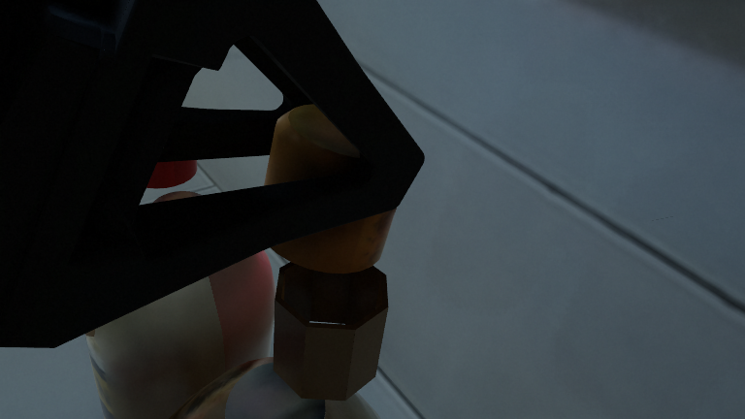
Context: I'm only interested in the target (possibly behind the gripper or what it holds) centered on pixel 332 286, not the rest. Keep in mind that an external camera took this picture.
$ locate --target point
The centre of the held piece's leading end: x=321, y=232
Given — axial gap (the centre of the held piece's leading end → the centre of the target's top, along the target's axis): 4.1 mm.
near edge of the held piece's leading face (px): x=318, y=271
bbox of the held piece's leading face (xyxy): [256, 197, 383, 273]
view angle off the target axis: 46°
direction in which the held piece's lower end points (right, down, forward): [-0.28, 0.83, 0.48]
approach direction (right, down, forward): [-0.11, 0.80, 0.58]
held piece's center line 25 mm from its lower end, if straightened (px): x=328, y=148
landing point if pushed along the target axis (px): x=320, y=244
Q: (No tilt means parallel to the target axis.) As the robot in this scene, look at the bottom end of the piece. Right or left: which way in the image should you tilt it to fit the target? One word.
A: right
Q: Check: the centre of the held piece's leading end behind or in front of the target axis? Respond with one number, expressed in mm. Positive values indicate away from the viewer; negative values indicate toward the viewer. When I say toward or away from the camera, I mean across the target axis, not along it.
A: 16
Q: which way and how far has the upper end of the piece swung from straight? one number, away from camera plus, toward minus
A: +6°
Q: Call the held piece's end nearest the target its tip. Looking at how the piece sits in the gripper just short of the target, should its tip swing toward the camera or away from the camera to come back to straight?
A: Its tip should swing 6° away from the camera.
